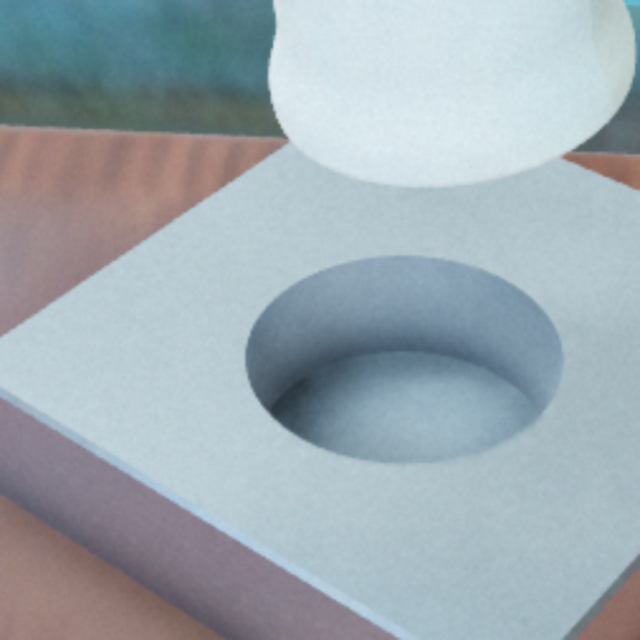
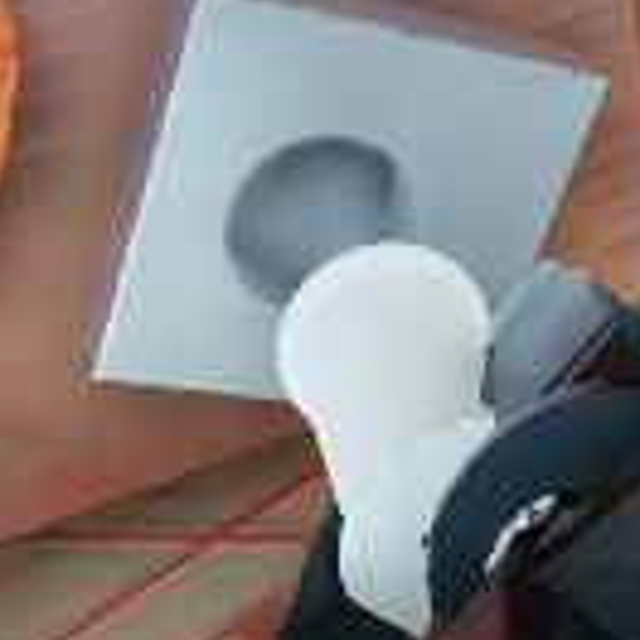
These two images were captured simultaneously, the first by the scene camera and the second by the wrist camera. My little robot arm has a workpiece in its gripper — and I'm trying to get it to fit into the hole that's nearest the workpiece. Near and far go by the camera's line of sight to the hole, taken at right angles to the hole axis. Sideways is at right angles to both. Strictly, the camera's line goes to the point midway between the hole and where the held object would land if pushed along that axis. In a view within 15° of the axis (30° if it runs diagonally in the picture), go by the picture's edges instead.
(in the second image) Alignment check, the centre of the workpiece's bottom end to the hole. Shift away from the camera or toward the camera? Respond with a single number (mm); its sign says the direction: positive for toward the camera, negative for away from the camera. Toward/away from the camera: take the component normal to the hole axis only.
4
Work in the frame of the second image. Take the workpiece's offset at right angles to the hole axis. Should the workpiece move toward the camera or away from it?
toward
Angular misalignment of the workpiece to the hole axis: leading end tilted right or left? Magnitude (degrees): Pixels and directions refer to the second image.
right, 1°
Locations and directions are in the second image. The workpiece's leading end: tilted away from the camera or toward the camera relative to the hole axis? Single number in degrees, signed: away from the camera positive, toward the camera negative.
7
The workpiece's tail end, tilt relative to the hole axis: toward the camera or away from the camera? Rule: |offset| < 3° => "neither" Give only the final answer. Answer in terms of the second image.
toward
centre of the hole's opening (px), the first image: (404, 352)
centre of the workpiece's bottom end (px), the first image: (452, 83)
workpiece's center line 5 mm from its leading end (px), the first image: (446, 24)
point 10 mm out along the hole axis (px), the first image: (405, 264)
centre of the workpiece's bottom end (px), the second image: (382, 339)
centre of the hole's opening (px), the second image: (321, 227)
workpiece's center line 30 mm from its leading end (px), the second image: (437, 451)
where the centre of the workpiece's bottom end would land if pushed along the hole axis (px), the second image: (332, 245)
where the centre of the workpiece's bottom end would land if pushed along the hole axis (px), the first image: (443, 350)
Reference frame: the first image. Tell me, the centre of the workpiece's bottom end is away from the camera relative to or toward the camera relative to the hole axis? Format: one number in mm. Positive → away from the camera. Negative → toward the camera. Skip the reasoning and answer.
0
